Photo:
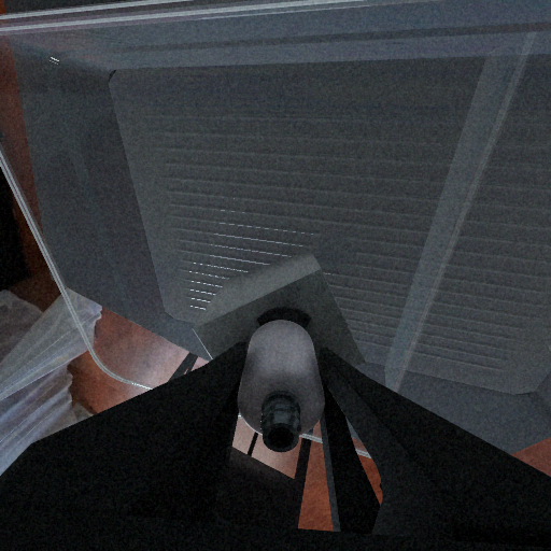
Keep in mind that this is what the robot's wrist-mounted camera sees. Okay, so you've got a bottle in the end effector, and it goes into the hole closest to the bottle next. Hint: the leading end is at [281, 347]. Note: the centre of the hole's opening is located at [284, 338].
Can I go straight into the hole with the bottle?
No. Move the bottle 2 mm right and 4 mm towards the camera. Then push it straight in.
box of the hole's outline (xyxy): [250, 306, 318, 367]
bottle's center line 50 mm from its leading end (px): [280, 436]
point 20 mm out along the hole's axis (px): [285, 363]
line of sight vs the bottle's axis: 30 degrees
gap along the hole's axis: 1 mm
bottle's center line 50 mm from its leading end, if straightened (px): [282, 437]
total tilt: 1 degree
